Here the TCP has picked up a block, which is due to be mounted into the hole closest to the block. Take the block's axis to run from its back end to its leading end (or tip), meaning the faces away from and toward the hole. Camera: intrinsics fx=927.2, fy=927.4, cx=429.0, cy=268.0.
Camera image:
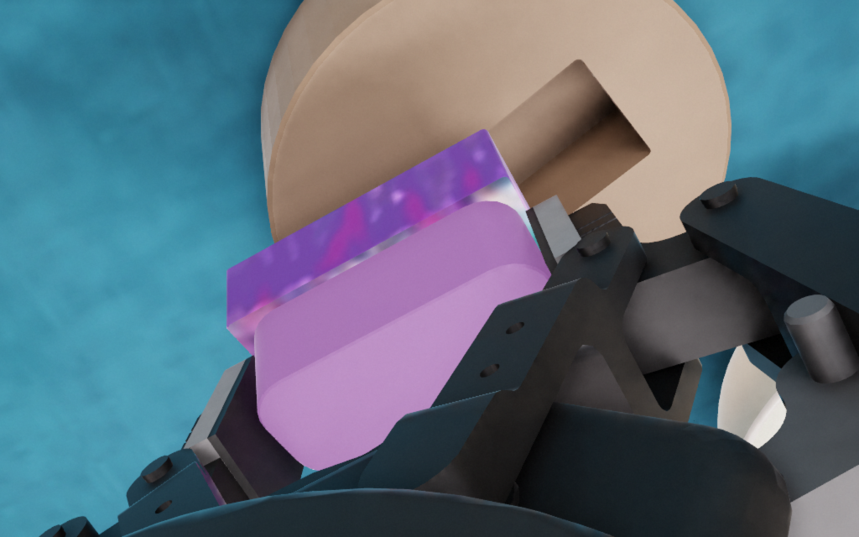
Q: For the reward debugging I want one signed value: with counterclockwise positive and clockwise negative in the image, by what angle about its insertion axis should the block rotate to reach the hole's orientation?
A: 12°
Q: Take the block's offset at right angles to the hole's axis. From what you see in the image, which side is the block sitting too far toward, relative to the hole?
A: The left
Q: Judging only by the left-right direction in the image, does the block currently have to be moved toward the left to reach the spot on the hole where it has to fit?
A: No
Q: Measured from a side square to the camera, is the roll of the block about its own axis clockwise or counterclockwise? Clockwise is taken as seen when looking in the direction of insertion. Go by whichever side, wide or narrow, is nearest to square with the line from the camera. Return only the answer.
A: counterclockwise
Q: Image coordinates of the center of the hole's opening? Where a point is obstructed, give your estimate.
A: (507, 192)
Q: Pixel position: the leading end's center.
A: (388, 252)
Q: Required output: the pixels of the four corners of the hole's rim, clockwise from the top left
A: (360, 234), (579, 56), (652, 151), (445, 309)
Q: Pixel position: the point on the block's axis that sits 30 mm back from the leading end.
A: (411, 343)
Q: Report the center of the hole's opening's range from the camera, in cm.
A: 21.6 cm
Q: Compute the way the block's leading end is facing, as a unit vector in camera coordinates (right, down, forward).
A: [-0.18, -0.59, 0.79]
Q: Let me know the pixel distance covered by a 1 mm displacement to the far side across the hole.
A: 3.6
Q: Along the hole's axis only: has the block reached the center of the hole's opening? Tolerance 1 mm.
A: no
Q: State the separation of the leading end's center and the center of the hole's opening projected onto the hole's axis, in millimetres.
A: 16 mm
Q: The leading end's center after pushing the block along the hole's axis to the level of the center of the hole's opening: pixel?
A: (377, 213)
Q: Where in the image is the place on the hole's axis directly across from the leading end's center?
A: (525, 229)
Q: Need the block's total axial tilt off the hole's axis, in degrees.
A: 1°
